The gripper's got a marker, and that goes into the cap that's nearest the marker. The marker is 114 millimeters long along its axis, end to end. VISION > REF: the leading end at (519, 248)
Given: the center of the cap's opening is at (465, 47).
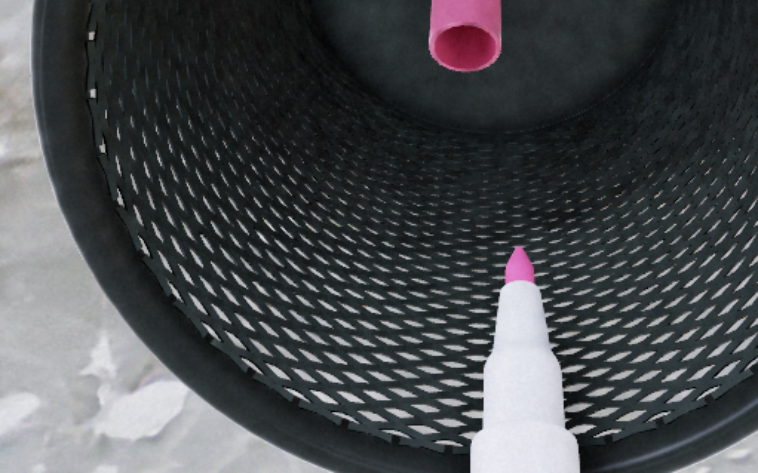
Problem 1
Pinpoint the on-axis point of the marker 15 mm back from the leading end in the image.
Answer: (522, 361)

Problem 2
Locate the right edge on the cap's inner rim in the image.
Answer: (496, 47)

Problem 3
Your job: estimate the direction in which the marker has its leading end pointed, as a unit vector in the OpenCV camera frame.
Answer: [0.02, -0.66, 0.75]

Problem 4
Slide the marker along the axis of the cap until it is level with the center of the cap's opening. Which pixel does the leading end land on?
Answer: (512, 47)

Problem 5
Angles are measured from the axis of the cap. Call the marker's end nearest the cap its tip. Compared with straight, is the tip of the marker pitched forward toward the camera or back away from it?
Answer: The tip is pitched back away from the camera.

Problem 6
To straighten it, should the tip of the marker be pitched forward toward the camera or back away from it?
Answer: The tip should be pitched forward toward the camera.

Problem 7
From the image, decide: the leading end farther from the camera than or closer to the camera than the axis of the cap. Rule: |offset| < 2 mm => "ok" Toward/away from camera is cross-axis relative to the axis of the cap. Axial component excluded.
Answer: ok

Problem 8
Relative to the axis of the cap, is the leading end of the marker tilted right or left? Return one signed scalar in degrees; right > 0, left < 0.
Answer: 0

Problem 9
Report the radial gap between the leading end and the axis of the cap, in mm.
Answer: 7.1
